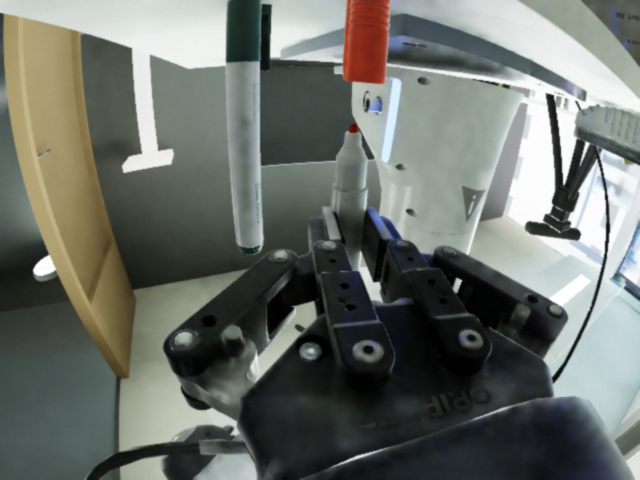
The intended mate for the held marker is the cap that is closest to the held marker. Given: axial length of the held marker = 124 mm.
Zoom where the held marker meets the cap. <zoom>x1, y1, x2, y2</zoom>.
<zoom>260, 60, 400, 200</zoom>
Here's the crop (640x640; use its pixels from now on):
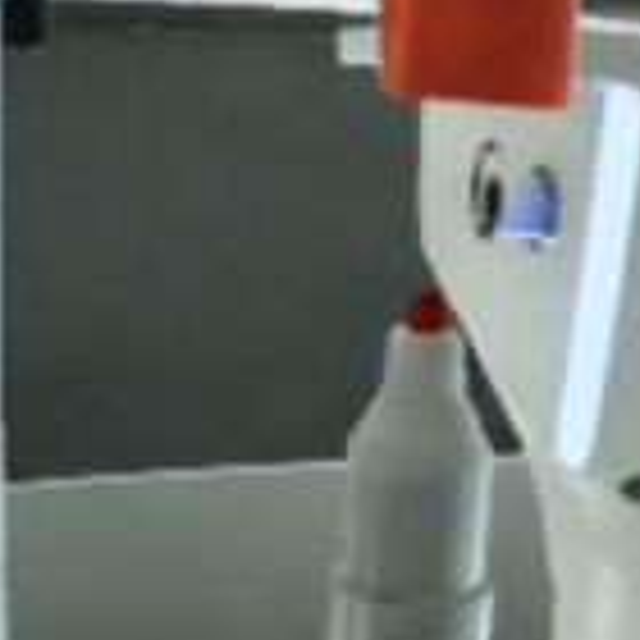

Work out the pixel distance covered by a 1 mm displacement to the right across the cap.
10.9

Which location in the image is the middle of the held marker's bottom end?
(429, 291)

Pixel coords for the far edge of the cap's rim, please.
(479, 100)

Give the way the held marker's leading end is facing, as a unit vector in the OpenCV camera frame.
[0.02, -0.85, -0.53]

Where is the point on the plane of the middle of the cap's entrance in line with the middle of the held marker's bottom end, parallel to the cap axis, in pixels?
(440, 98)

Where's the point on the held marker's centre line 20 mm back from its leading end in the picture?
(417, 483)

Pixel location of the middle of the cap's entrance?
(480, 101)

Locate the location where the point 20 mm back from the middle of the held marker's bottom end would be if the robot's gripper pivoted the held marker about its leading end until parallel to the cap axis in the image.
(416, 485)

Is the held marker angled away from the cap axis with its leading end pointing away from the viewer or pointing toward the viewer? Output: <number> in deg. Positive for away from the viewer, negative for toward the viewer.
-2

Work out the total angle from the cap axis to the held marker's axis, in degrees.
2
